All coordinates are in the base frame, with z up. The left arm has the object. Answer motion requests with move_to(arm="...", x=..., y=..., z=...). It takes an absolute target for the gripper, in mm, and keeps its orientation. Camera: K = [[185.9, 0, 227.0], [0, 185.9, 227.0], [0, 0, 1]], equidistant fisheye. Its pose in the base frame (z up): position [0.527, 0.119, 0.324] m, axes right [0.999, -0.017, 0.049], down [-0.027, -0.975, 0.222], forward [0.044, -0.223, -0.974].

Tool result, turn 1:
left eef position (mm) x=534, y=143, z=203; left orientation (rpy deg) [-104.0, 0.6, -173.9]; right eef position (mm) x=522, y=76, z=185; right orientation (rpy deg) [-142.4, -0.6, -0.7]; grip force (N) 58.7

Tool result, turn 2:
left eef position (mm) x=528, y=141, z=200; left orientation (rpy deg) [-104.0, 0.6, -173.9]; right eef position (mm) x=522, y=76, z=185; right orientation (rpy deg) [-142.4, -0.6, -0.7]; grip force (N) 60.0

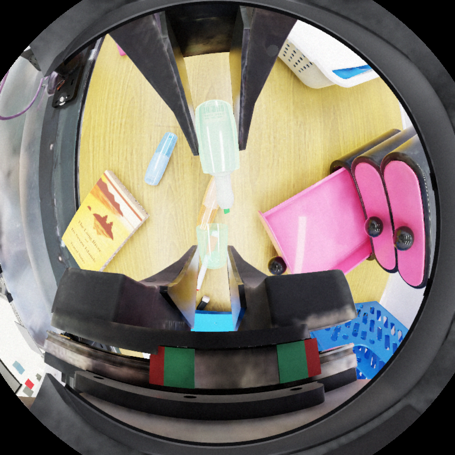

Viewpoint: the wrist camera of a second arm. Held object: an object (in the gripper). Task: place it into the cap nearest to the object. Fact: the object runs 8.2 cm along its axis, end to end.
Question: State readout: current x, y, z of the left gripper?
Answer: x=528, y=141, z=200
